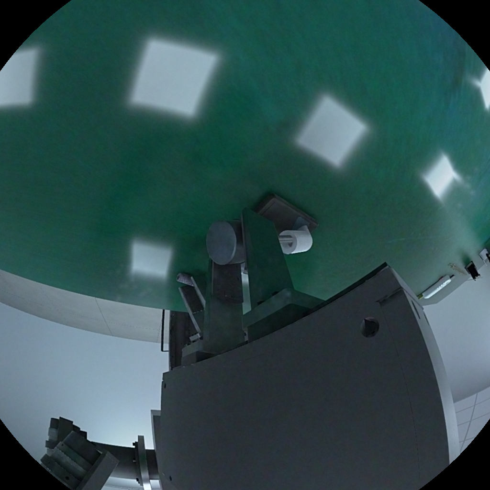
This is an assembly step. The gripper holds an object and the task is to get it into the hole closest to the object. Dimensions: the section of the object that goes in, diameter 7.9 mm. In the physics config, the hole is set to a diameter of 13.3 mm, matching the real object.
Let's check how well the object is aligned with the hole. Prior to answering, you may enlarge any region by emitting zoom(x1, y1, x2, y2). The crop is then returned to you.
zoom(240, 190, 340, 290)
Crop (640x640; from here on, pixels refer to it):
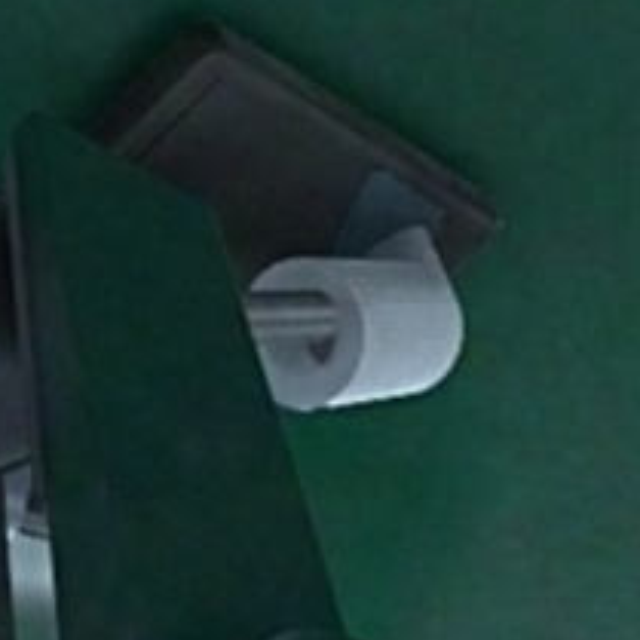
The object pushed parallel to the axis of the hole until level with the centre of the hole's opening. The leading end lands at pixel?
(315, 315)
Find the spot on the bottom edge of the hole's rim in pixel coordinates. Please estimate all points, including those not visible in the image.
(301, 376)
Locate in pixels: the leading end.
(314, 315)
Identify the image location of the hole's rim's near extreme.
(336, 331)
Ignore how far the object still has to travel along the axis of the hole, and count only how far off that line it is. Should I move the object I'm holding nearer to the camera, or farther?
I should move it farther.
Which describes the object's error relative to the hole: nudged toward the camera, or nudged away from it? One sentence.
It's nudged toward the camera.
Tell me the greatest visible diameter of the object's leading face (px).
52
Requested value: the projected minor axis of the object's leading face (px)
45
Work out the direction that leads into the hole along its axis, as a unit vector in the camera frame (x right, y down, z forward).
[0.67, -0.04, 0.74]
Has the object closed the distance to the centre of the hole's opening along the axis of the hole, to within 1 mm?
Yes
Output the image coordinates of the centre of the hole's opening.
(299, 333)
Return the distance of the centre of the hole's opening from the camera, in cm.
20.9 cm
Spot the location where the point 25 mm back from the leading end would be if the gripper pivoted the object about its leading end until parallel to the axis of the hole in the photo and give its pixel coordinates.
(226, 319)
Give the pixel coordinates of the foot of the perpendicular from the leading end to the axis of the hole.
(298, 333)
